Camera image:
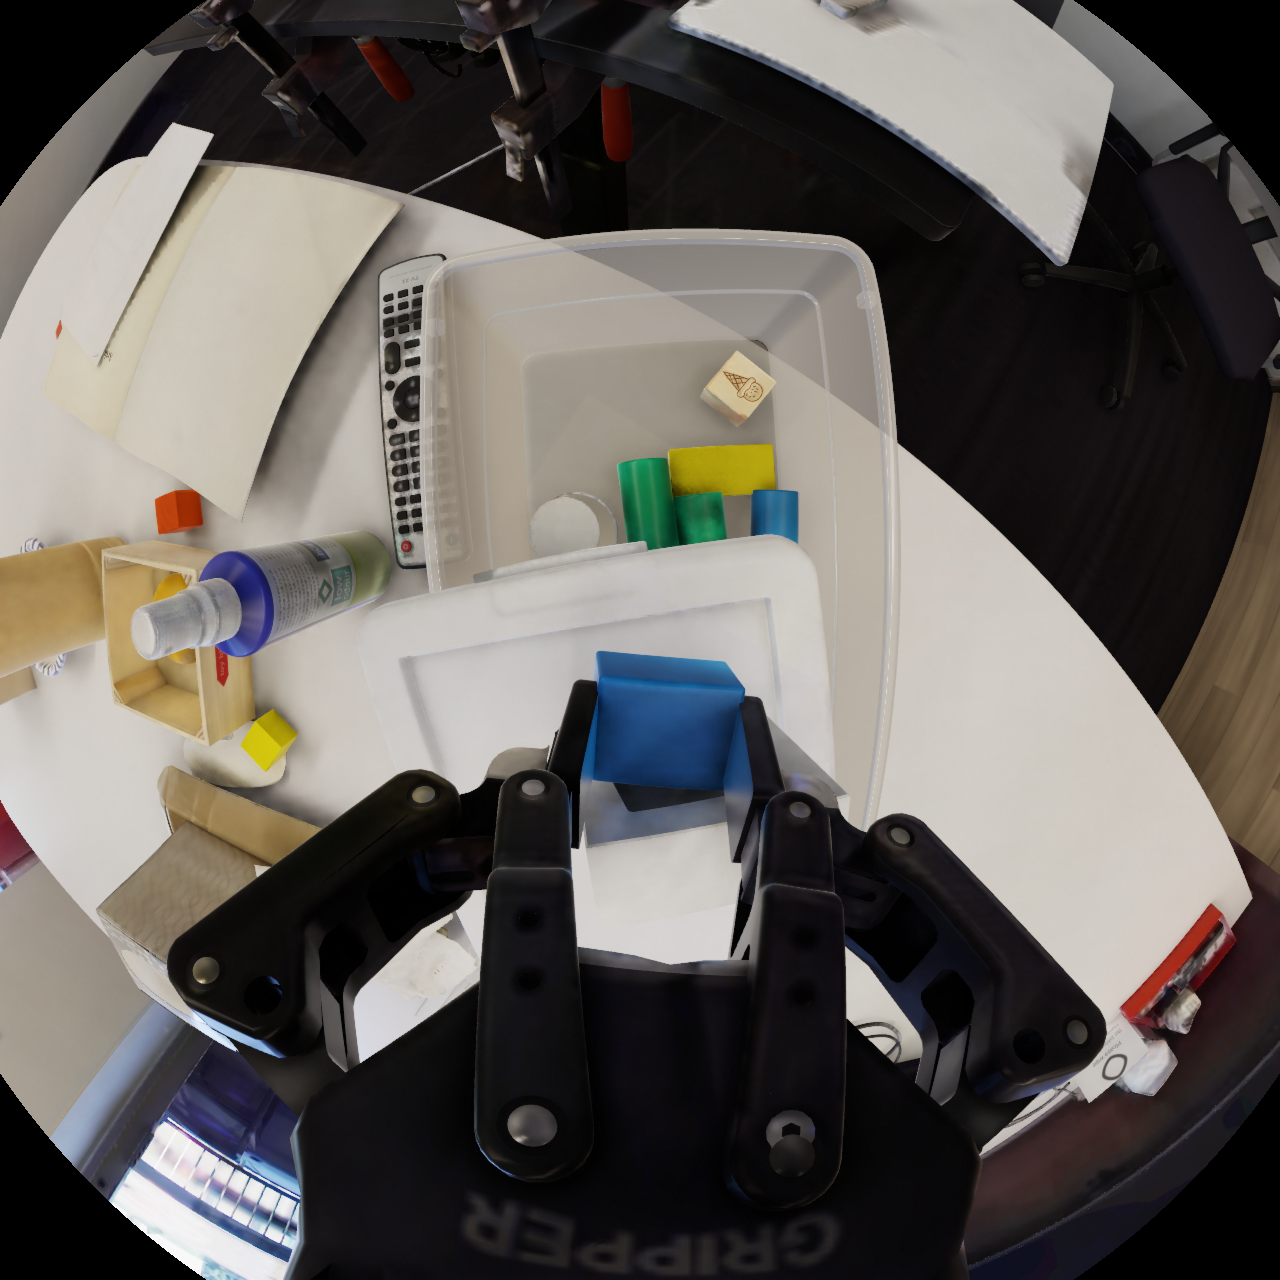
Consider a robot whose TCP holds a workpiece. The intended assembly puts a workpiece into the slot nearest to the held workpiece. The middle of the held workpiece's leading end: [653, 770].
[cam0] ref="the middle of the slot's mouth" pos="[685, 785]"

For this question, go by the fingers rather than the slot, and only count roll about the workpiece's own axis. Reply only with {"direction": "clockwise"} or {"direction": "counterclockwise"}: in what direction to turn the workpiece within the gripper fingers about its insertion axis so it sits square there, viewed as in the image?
{"direction": "clockwise"}
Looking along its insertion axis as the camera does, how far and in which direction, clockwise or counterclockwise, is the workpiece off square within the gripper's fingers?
It's 2° counterclockwise off square in the fingers.
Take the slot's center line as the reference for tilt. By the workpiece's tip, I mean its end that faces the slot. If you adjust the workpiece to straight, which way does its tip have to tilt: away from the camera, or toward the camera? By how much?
Toward the camera, 5 degrees
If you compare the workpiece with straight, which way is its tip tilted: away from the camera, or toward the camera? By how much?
Away from the camera, 5 degrees
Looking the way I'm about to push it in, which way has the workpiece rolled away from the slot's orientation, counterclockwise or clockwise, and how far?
Clockwise, 9°.
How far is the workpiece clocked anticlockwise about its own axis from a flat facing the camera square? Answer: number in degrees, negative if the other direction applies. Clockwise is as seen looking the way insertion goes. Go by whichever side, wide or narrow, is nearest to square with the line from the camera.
6
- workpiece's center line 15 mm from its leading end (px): [660, 721]
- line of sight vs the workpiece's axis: 57°
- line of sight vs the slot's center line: 60°
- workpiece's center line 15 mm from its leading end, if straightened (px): [649, 718]
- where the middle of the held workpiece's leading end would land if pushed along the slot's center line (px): [655, 786]
